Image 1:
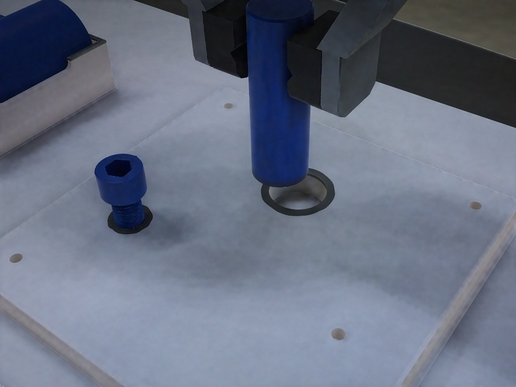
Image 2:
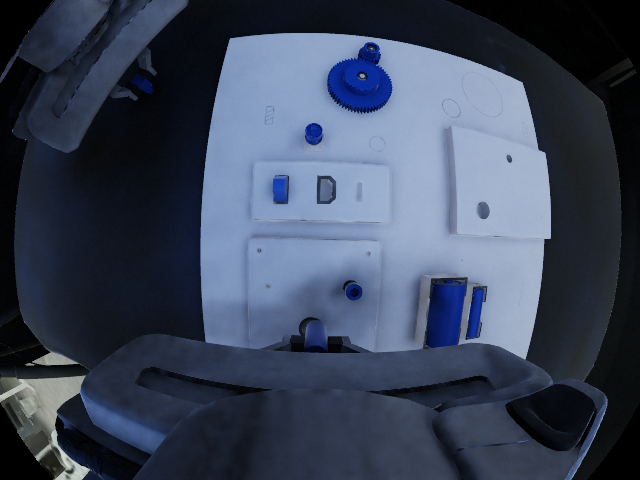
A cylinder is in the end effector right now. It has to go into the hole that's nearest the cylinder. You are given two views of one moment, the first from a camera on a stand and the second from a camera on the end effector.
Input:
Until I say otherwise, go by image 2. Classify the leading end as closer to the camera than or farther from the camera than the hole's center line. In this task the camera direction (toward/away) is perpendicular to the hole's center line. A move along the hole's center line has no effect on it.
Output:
closer
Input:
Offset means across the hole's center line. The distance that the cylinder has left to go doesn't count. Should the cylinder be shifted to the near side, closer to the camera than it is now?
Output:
No
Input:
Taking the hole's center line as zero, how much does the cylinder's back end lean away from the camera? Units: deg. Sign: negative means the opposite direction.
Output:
-1
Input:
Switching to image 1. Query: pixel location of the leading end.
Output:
[280, 170]
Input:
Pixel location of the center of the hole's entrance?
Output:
[297, 190]
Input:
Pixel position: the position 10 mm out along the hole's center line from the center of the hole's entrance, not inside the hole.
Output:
[298, 163]
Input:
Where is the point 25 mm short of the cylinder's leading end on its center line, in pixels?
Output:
[279, 96]
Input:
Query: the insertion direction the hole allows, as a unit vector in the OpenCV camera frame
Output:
[0.03, 0.76, 0.65]
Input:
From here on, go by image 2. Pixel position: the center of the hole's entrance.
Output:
[311, 329]
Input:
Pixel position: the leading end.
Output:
[316, 328]
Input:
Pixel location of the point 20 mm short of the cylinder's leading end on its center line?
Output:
[315, 338]
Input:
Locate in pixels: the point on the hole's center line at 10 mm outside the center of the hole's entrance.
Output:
[311, 333]
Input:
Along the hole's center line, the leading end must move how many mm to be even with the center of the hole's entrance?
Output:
8.2 mm
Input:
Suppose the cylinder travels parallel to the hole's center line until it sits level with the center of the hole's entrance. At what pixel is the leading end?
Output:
[316, 325]
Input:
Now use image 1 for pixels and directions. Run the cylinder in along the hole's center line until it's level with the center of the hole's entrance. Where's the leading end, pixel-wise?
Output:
[280, 192]
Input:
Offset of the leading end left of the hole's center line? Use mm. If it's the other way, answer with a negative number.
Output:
+5.2
